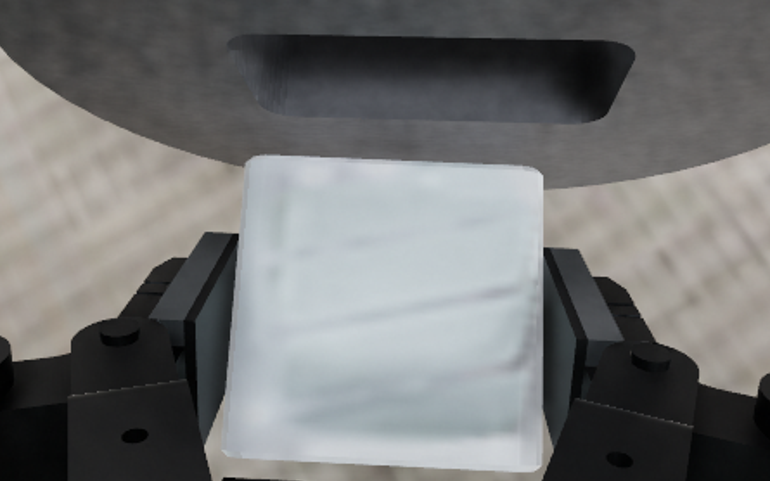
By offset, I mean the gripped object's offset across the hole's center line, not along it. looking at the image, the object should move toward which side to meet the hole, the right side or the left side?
the right side
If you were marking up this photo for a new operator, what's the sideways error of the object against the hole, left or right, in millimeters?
Left, 5 mm
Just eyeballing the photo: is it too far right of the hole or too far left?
It's too far left.
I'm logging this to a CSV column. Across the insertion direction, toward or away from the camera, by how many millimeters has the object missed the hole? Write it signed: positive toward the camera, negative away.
-31
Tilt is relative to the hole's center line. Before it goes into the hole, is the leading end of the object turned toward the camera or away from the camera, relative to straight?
toward
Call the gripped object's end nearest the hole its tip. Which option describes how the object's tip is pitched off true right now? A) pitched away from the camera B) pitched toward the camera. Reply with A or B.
B
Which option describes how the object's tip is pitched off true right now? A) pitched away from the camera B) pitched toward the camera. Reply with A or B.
B
